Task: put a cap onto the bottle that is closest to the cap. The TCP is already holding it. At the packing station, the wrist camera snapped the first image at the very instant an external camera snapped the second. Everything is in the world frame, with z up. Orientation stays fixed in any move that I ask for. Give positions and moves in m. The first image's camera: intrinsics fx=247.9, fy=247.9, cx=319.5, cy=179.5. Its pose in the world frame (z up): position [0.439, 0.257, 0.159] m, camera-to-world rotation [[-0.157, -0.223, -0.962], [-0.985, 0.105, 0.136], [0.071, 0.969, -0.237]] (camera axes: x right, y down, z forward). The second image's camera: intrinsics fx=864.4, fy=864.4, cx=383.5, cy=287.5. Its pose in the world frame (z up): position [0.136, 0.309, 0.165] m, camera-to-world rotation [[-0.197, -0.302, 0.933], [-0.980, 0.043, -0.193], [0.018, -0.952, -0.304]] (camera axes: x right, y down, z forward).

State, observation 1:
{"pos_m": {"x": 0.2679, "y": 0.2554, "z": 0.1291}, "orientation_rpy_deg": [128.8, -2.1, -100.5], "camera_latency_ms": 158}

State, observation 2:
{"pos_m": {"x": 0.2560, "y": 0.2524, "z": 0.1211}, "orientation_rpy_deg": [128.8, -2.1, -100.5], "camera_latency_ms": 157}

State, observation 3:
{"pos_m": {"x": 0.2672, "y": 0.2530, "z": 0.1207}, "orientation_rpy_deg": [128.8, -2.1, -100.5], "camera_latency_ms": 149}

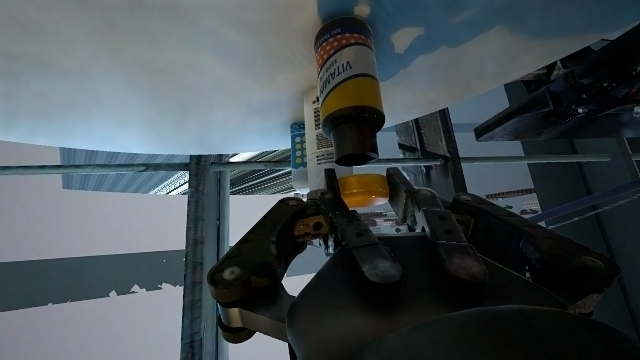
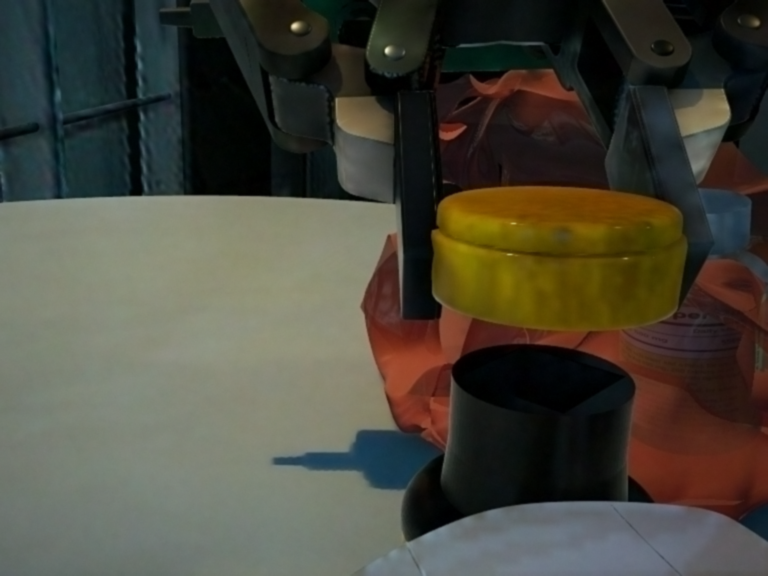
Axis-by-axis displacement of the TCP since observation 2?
{"x": 0.0112, "y": 0.0006, "z": -0.0004}
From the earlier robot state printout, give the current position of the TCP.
{"x": 0.2672, "y": 0.2530, "z": 0.1207}
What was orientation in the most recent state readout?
[128.8, -2.1, -100.5]
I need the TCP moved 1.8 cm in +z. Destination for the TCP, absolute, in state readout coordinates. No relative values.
{"x": 0.2672, "y": 0.2530, "z": 0.1387}
